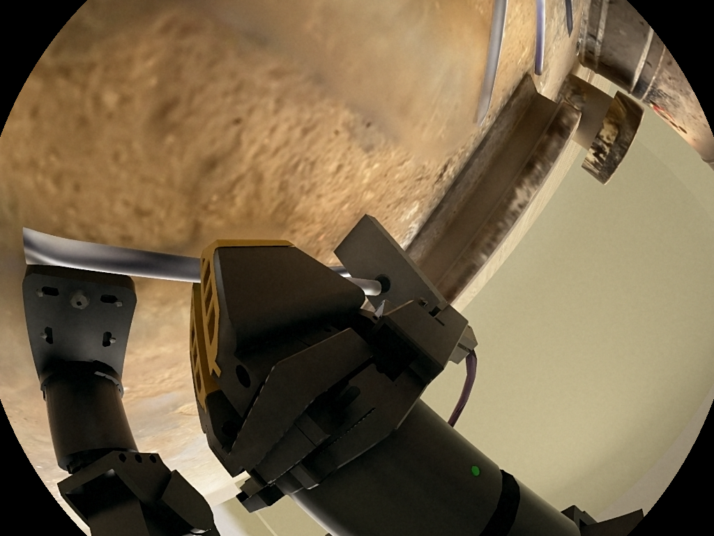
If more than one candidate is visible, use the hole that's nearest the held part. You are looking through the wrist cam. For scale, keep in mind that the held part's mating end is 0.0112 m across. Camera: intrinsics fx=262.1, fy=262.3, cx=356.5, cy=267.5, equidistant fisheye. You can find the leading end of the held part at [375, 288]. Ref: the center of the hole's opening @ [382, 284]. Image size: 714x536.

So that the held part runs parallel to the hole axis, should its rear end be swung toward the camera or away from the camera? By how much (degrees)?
toward, 9°

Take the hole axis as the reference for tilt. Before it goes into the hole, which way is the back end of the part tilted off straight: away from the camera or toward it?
The back end is tilted 9° away from the camera.

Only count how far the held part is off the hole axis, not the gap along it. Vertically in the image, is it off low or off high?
Low

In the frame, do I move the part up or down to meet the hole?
up

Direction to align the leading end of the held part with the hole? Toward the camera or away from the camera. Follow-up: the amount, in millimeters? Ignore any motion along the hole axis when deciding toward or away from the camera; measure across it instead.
toward, 0.7 mm
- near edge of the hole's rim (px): [390, 284]
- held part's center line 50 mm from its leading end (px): [324, 283]
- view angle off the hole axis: 28°
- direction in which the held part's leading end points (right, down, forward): [0.68, 0.11, 0.72]
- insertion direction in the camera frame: [0.55, 0.03, 0.83]
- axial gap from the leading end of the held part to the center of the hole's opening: 10.4 mm
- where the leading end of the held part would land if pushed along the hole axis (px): [382, 287]
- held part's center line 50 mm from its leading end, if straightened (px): [334, 290]
